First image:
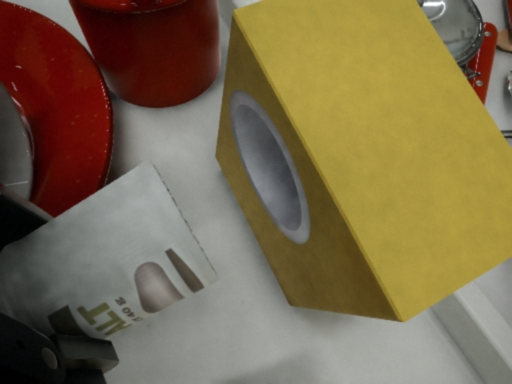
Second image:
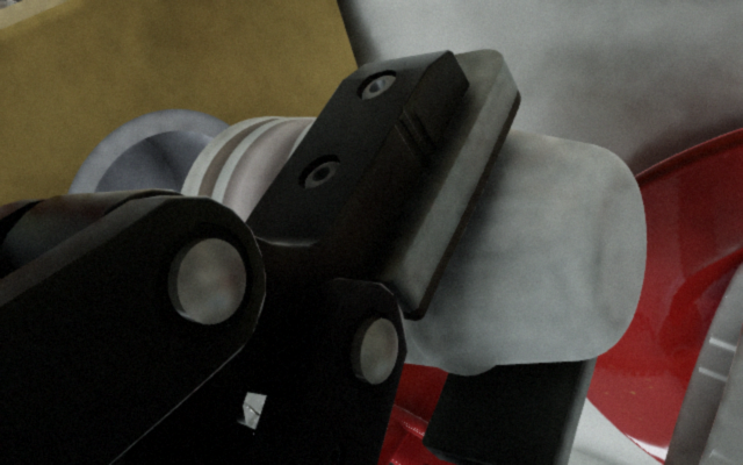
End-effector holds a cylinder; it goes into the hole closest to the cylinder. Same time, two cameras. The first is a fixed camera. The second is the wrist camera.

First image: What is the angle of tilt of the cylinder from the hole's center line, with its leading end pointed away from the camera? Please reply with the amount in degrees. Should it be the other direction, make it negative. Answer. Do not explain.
-3
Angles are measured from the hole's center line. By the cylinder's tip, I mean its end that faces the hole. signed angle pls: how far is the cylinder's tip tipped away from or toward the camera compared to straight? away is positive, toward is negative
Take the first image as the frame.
-3°
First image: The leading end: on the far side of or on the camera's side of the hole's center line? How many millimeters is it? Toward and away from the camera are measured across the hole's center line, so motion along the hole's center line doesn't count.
Far side, 2.1 mm
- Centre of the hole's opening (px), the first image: (265, 169)
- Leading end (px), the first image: (185, 219)
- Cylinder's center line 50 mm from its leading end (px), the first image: (40, 301)
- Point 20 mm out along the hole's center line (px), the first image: (212, 193)
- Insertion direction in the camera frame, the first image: [0.88, -0.41, 0.24]
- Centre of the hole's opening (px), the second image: (182, 230)
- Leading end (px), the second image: (271, 230)
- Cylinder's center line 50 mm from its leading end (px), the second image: (490, 245)
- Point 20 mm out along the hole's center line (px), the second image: (234, 244)
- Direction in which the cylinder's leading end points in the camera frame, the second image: [-0.77, -0.05, 0.64]
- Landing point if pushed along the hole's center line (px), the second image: (184, 210)
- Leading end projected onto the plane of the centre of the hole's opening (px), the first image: (268, 181)
